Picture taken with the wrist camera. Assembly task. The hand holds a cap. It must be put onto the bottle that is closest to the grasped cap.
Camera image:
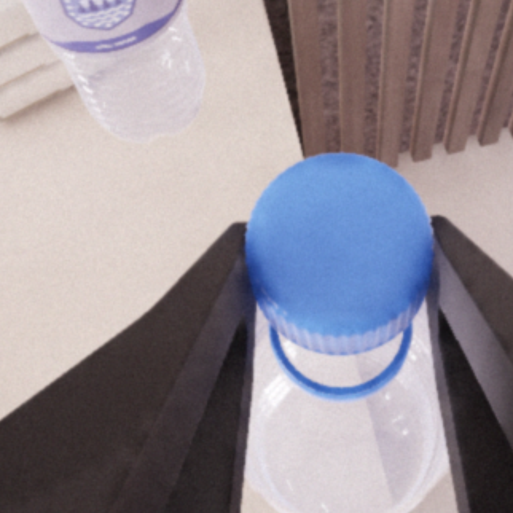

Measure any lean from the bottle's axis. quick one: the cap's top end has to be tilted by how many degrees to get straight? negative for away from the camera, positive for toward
-4°
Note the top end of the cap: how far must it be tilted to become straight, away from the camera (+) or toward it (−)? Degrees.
4°
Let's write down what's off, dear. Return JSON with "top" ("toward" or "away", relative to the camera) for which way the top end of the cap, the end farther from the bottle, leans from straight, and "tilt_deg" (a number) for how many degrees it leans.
{"top": "toward", "tilt_deg": 4}
